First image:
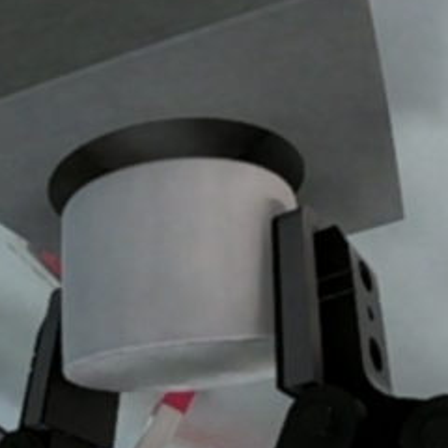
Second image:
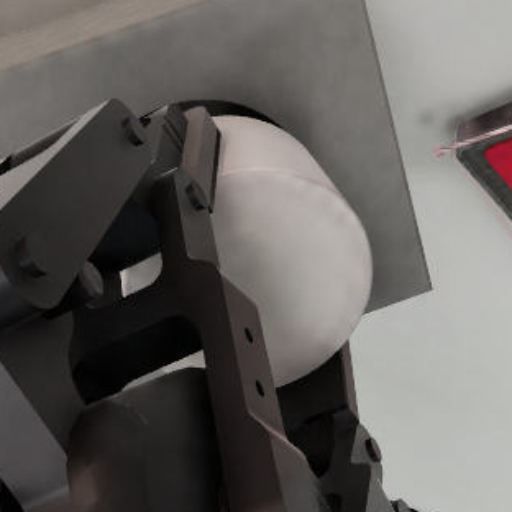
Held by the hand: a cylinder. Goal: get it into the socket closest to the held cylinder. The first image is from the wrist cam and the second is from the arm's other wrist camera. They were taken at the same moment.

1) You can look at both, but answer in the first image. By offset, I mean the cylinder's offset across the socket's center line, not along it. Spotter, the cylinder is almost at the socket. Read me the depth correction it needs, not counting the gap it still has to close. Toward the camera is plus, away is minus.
+4.8 mm
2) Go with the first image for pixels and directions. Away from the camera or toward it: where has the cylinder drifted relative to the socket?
Away from it
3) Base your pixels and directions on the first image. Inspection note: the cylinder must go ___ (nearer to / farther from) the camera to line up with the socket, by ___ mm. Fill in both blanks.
Nearer to, 4.8 mm
